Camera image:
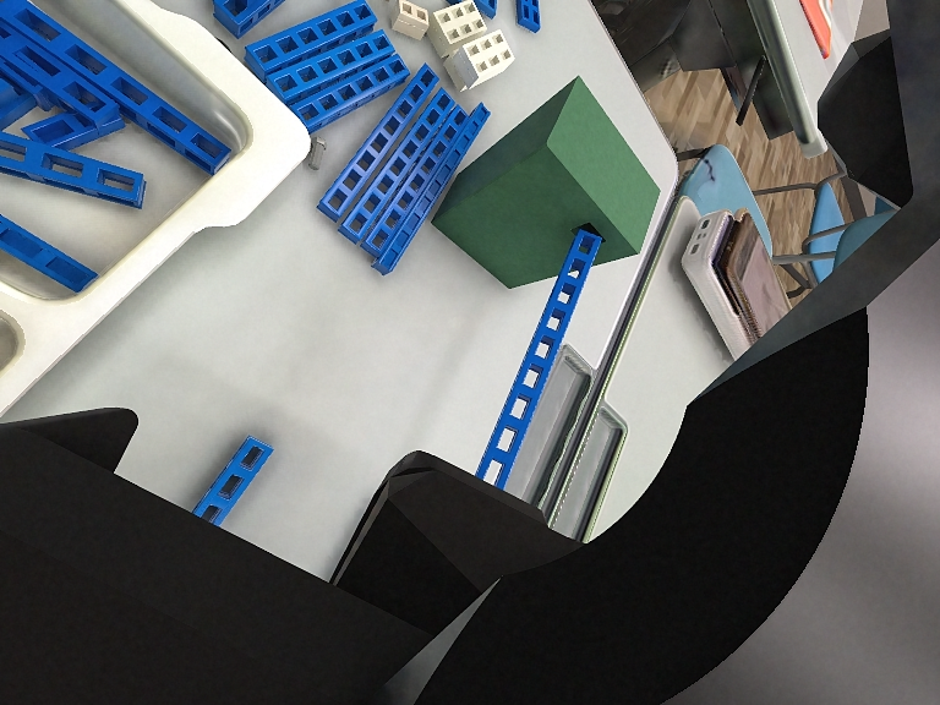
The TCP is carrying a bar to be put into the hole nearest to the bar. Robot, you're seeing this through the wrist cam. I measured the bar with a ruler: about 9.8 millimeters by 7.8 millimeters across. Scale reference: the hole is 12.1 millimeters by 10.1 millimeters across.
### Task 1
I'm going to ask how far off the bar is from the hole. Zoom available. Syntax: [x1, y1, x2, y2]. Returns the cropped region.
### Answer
[510, 180, 640, 310]
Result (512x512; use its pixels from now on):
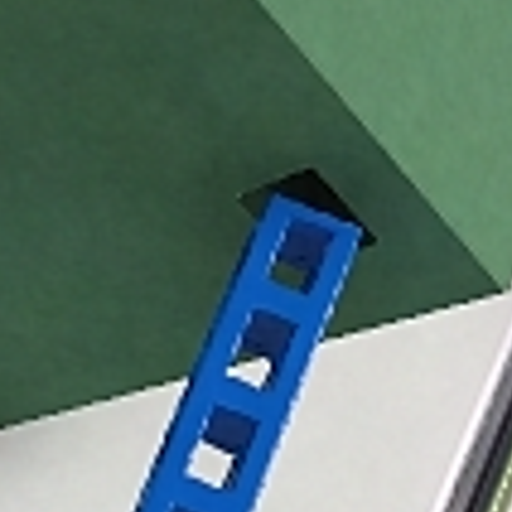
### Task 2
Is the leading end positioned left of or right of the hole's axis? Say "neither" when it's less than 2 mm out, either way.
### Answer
neither
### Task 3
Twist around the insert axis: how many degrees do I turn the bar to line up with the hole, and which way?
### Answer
33°, clockwise
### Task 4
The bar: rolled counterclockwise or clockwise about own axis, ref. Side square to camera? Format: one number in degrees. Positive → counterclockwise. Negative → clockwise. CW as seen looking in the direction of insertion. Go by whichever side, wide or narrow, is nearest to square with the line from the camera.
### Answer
-6
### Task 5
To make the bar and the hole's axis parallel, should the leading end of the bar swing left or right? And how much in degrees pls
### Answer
1° left
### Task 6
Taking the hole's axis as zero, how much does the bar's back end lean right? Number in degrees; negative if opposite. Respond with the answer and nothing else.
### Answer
-1
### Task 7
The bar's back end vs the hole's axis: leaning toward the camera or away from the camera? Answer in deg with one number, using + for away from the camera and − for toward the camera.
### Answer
0
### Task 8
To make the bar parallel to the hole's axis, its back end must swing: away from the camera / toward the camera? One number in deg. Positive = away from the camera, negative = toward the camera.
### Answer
0
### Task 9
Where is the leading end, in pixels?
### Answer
[305, 231]
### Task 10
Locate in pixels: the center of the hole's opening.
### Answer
[306, 219]
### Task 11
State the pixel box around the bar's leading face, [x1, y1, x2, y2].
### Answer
[248, 190, 364, 271]
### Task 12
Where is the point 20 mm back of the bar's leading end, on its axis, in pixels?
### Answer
[241, 389]
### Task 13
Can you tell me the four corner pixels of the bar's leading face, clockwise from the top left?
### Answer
[273, 190], [364, 227], [335, 271], [248, 235]
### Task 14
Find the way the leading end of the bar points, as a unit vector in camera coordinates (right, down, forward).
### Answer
[0.41, -0.86, 0.29]
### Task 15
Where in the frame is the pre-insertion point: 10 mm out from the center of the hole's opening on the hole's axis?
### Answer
[277, 294]
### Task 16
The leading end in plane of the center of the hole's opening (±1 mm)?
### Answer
no
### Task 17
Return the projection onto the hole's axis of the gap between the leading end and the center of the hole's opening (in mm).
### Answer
3.7
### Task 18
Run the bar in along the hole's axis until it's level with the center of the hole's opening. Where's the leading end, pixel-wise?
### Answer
[315, 203]
